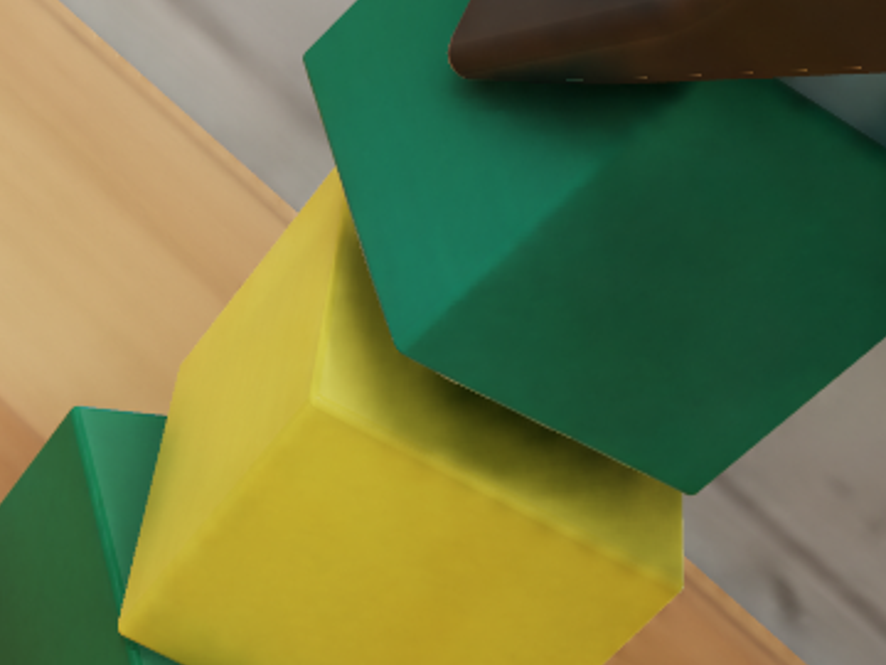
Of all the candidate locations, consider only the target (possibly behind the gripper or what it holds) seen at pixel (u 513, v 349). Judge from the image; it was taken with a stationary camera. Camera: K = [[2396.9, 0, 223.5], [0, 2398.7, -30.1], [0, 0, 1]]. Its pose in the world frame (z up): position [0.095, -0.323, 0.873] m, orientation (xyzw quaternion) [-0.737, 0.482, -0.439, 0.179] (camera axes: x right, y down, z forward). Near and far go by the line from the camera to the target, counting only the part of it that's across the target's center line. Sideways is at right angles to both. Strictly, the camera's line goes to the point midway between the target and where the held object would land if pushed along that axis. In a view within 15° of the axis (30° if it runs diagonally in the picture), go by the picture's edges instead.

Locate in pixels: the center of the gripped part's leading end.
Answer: (489, 273)
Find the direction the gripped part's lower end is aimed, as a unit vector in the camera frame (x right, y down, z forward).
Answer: [-0.64, 0.67, 0.38]
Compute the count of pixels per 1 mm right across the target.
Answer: 14.3
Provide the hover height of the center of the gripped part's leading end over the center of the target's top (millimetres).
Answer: 5 mm
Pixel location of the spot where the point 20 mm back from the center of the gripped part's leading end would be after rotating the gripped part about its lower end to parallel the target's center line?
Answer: (654, 83)
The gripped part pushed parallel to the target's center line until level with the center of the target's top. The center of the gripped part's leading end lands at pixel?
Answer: (452, 316)
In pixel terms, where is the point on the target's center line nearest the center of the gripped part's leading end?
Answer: (551, 307)
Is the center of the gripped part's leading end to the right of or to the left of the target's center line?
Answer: left
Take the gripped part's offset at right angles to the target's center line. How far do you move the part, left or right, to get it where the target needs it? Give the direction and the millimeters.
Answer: 5 mm right
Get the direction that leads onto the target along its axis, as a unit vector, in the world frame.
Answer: [0.00, 0.00, -1.00]
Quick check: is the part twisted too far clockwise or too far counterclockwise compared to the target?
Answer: counterclockwise
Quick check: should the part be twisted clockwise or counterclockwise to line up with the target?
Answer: clockwise
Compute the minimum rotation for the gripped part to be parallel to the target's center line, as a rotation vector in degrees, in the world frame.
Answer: [-10, -9, 0]
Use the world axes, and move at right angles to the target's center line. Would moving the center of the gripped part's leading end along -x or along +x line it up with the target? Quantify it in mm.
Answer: 0 mm
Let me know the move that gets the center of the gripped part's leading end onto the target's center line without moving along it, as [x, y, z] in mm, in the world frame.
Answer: [-0.2, -5.1, 0.0]
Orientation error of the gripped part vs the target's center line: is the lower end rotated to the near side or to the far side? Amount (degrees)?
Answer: near side, 12 deg
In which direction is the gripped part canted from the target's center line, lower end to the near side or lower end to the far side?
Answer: near side
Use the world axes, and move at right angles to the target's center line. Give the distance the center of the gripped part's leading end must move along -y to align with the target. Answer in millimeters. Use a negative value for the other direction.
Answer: 5
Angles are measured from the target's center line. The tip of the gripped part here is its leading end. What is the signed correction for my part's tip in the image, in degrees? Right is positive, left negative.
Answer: 6°
